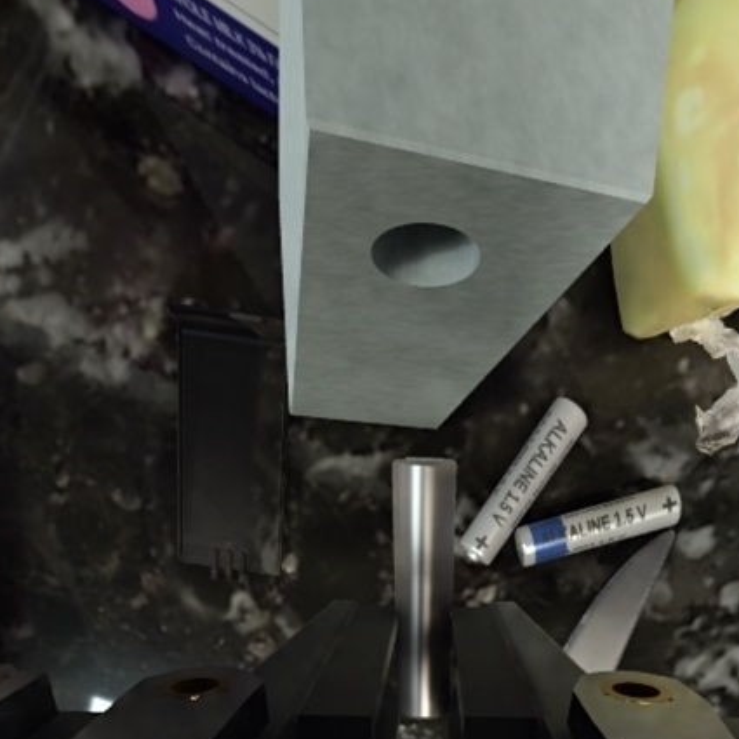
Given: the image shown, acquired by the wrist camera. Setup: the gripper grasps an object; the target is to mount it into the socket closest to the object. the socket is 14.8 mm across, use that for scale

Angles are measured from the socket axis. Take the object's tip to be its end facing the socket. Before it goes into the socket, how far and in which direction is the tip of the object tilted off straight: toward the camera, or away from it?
12° toward the camera
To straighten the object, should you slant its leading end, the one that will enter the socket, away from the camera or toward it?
away
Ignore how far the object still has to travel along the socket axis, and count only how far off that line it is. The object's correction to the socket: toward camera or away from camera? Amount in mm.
Toward camera, 7 mm.
